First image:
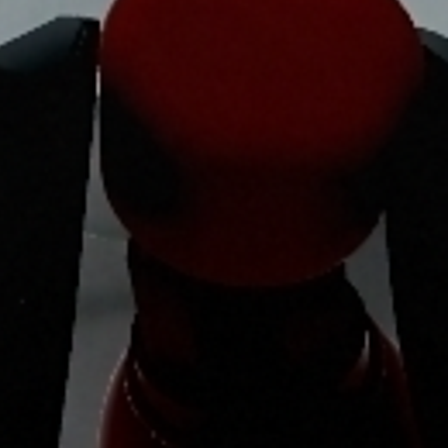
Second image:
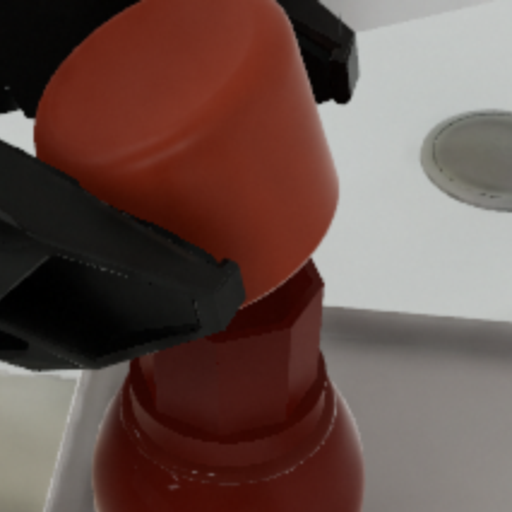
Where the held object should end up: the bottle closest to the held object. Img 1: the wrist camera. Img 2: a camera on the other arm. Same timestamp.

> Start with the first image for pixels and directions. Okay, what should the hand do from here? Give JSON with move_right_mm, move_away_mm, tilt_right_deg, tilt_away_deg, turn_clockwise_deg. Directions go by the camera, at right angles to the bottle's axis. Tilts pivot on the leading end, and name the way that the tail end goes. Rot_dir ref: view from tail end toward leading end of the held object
{"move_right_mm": -1.8, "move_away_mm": 0.2, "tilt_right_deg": -10, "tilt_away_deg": 19, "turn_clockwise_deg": 0}
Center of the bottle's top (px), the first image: (234, 221)
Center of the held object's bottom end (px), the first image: (243, 164)
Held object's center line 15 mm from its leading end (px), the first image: (258, 69)
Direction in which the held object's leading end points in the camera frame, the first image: [-0.03, 0.65, 0.76]
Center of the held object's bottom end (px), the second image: (220, 229)
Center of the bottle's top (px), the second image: (228, 276)
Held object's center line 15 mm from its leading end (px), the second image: (169, 113)
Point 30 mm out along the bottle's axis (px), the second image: (226, 21)
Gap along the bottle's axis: 7.7 mm
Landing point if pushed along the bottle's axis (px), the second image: (221, 284)
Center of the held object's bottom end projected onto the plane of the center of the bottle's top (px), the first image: (250, 221)

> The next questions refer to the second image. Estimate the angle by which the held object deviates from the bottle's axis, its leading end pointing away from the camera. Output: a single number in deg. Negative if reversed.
1.5

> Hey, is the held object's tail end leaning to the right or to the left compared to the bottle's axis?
Left
